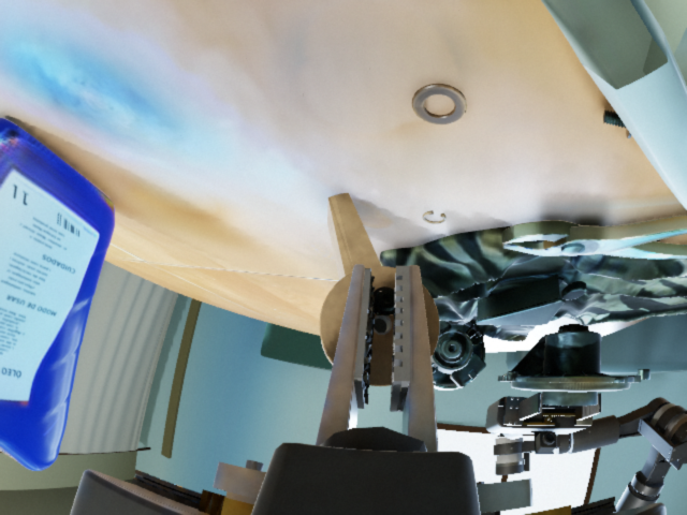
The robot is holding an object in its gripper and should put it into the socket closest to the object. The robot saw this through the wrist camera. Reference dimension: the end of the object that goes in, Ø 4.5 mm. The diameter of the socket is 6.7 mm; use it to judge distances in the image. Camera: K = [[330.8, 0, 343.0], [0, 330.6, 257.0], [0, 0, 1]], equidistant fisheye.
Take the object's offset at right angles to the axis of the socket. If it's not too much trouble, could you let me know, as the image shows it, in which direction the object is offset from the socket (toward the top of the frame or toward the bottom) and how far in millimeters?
Toward the top of the frame, 3.0 mm
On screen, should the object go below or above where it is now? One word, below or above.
below
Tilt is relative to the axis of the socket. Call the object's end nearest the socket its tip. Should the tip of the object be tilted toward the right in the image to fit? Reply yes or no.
yes
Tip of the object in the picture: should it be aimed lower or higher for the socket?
higher
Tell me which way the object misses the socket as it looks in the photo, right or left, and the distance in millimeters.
Left, 3.6 millimeters
